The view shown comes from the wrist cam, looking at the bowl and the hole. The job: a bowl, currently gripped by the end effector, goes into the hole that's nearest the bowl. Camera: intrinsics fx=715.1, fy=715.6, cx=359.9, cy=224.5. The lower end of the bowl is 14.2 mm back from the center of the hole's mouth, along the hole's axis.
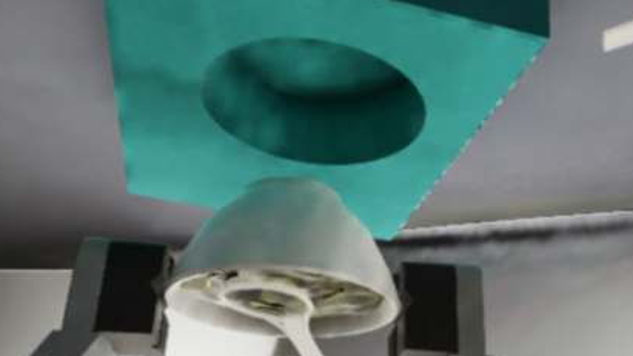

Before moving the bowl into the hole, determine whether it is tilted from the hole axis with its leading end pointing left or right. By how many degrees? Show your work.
Leading end at (291, 199)
20 mm back along its center line: (283, 299)
If it were straight, that would be at (276, 298)
The difference has a component of 6.6 px right
At about 5.52 px/mm, that's 6.6 / 5.52 = 1.2 mm
Its rear end leans asin(1.2 / 20) = 3° that way, so its leading end points left
Answer: Left, 3 degrees

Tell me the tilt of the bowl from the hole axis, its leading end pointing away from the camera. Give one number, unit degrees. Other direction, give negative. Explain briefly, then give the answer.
Leading end at (291, 199)
20 mm back along its center line: (283, 299)
If it were straight, that would be at (276, 298)
The difference has a component of 0.0 px towards the camera
At about 1.63 px/mm, that's 0.0 / 1.63 = 0.0 mm
Its rear end leans asin(0.0 / 20) = 0° that way
Answer: 0

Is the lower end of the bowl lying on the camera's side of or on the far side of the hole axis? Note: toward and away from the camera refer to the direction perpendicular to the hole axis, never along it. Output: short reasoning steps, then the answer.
Leading end at (291, 199), hole at (313, 110)
Gap along the axis ≈ 14.2 mm
Pushed straight in, it lands at (300, 136)
Its miss has a component of 27.8 px away from the camera
Scale that way ≈ 2.68 px/mm
Offset = 27.8 / 2.68 = 10.4 mm
Answer: Far side
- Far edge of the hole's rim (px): (305, 162)
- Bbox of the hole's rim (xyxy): [200, 37, 425, 165]
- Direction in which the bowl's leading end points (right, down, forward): [0.03, -0.92, 0.40]
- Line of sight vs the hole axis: 58 degrees
